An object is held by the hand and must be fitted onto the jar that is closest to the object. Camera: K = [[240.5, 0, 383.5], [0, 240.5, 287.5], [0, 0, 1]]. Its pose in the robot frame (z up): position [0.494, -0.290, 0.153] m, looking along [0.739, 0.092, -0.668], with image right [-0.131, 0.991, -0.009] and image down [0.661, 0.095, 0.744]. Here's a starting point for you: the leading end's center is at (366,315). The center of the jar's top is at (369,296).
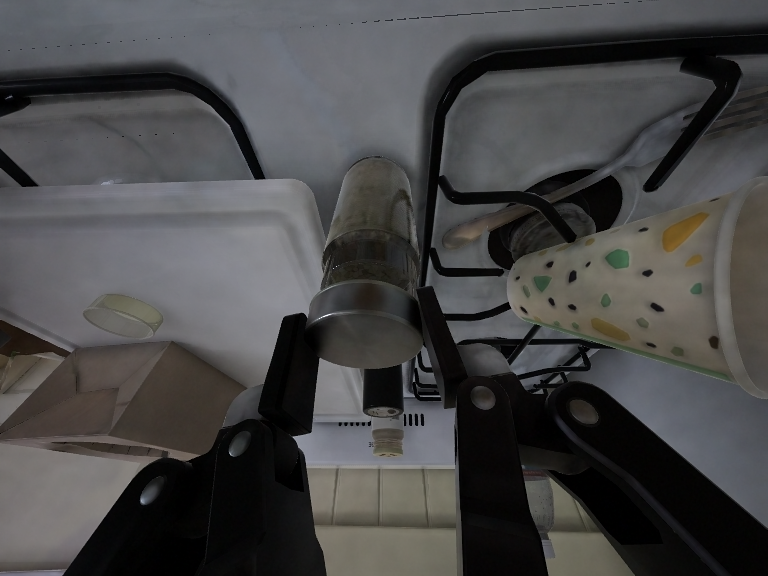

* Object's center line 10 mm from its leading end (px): (364,337)
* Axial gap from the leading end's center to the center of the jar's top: 4 mm
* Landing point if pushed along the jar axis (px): (366,308)

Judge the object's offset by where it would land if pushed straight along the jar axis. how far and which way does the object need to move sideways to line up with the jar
1 mm right

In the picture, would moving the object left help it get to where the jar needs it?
No

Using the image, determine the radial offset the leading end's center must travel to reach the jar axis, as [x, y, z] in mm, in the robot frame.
[-8.3, 0.5, 0.0]

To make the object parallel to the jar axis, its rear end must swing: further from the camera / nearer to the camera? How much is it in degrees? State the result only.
1° nearer

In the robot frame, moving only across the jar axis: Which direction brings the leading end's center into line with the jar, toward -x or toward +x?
-x

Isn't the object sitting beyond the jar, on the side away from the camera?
Yes

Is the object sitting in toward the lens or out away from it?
out

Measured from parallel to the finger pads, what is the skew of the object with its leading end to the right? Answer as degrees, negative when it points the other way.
+8

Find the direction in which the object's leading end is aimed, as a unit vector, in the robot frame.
[-0.02, 0.00, -1.00]
